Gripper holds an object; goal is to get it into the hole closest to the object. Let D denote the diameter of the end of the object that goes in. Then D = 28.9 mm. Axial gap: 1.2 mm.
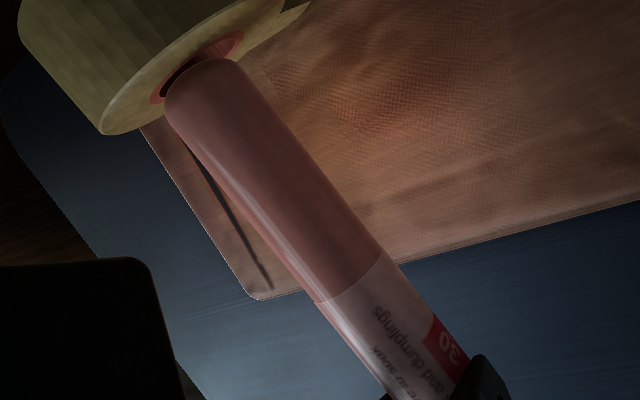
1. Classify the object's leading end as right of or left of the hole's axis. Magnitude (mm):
3 mm left
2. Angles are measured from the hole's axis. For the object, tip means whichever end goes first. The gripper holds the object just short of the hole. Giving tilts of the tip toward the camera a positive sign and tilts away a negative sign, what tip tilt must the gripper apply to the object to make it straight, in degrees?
+5°
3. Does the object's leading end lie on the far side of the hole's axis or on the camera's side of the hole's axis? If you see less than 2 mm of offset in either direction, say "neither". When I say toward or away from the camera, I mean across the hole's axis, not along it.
camera's side
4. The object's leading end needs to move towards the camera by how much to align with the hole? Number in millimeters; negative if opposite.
-8
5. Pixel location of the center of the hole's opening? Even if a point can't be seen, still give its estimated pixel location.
(198, 68)
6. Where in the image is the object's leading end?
(188, 73)
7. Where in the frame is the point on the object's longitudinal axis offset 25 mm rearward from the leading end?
(239, 137)
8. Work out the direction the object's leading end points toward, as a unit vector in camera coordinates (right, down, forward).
[-0.61, -0.78, -0.11]
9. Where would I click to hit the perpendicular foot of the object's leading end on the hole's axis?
(200, 71)
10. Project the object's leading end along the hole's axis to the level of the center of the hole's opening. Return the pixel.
(186, 70)
